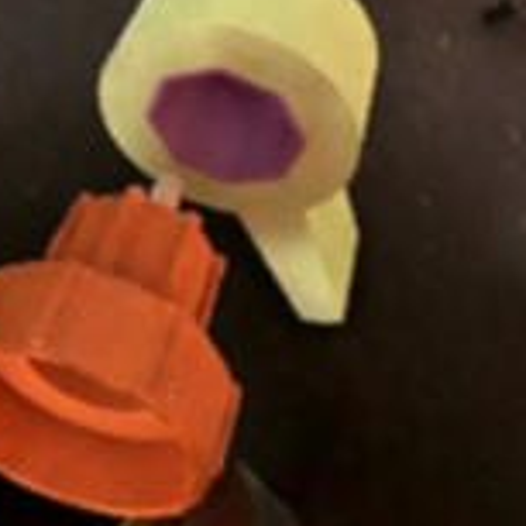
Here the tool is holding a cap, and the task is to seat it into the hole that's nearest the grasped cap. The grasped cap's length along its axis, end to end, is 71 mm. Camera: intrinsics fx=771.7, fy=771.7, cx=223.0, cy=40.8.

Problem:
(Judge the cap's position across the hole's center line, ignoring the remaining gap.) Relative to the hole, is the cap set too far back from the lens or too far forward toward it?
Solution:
Too far back from the lens, 5.8 mm.

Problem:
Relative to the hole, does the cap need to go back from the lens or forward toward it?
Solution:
Forward toward the lens, 5.8 mm.

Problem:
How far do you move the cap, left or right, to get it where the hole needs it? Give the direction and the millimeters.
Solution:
8.1 mm right

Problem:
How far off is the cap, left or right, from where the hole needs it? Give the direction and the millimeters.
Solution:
8.1 mm left

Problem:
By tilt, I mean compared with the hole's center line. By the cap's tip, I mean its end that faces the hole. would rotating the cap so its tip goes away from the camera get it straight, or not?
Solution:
no

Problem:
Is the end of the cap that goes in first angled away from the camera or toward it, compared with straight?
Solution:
away

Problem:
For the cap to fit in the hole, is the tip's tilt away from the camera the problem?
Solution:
Yes
